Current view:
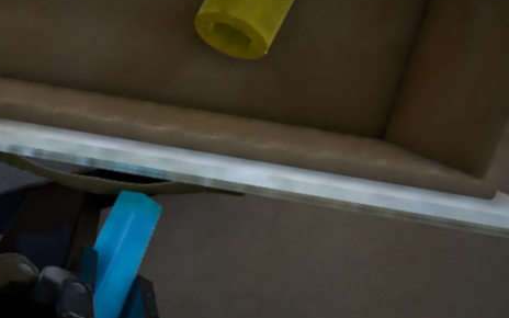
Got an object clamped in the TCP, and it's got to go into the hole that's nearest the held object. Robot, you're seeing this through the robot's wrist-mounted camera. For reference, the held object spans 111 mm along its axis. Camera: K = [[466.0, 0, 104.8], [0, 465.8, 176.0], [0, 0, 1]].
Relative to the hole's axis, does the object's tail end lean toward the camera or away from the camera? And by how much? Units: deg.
toward, 21 deg

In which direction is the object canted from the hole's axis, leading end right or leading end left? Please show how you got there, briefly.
Leading end at [141, 202]
50 mm back along its center line: [97, 303]
If it were straight, that would be at [88, 300]
The difference has a component of 8.8 px right
At about 2.35 px/mm, that's 8.8 / 2.35 = 3.7 mm
Its tail end leans asin(3.7 / 50) = 4° that way, so its leading end points left
Answer: left
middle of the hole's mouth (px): [229, 36]

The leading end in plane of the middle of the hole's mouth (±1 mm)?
no
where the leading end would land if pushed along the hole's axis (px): [230, 34]
